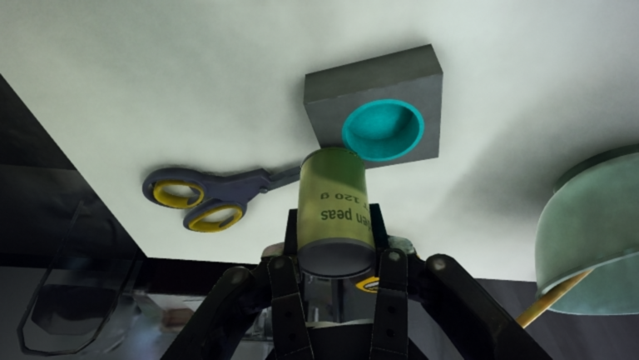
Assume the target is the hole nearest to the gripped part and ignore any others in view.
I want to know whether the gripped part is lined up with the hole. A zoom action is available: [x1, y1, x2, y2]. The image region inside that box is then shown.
[150, 30, 420, 300]
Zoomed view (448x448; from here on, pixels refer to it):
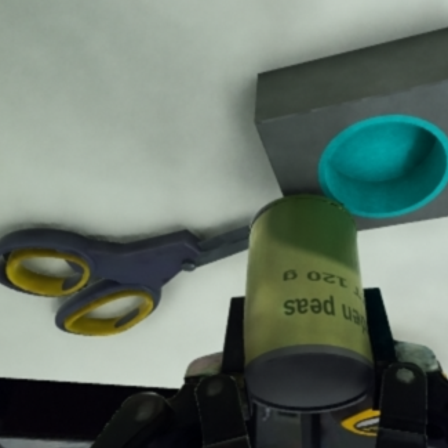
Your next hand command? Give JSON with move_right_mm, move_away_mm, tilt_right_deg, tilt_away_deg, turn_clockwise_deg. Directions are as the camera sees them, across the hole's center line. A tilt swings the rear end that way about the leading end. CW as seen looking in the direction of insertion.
{"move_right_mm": 32.0, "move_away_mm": -21.8, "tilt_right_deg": -2, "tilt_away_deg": 2, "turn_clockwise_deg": 0}
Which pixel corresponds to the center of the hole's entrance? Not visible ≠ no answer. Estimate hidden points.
(384, 172)
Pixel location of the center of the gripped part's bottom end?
(303, 234)
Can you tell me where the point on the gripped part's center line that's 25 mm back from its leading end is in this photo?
(306, 286)
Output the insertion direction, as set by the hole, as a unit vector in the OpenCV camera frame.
[0.01, -0.79, 0.61]
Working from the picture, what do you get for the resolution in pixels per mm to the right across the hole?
2.9
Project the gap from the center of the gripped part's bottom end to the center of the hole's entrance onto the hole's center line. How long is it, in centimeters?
0.75 cm
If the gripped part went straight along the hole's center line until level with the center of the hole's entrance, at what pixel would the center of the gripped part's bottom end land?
(302, 220)
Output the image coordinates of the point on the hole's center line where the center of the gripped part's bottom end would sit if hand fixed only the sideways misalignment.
(387, 187)
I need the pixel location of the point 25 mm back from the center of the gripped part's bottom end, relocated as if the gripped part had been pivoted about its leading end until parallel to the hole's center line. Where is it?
(304, 288)
